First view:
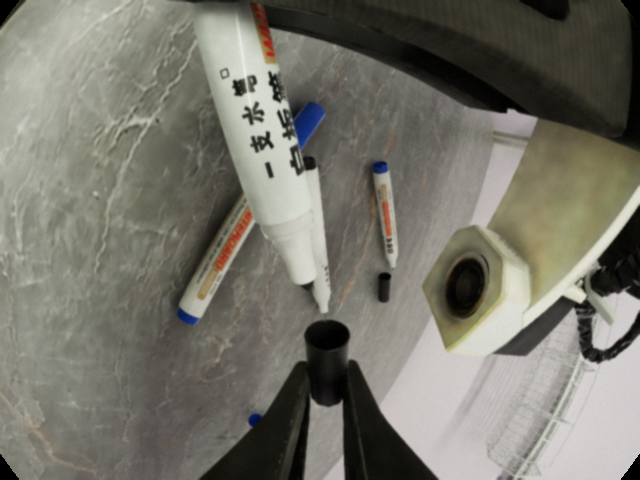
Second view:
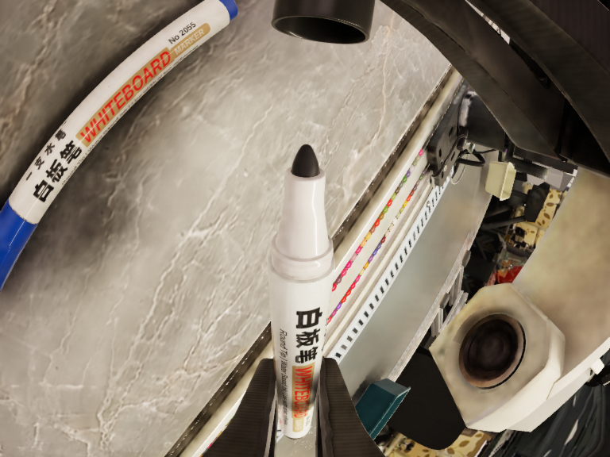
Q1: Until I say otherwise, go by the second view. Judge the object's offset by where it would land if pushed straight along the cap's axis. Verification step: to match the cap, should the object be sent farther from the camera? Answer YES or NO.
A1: NO
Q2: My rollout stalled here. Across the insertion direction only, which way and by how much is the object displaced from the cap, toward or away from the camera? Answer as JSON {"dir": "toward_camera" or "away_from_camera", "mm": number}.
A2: {"dir": "away_from_camera", "mm": 4.6}
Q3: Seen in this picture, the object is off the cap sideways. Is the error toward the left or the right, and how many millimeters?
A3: Toward the right, 0.6 mm
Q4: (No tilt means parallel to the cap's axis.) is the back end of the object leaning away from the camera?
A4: yes
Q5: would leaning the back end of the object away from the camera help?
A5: no
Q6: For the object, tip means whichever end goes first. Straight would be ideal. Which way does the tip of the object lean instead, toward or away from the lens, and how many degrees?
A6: Toward the lens, 11.4°
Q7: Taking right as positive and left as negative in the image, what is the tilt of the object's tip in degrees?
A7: -5.9°
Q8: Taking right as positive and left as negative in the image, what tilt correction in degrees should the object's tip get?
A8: 5.9°
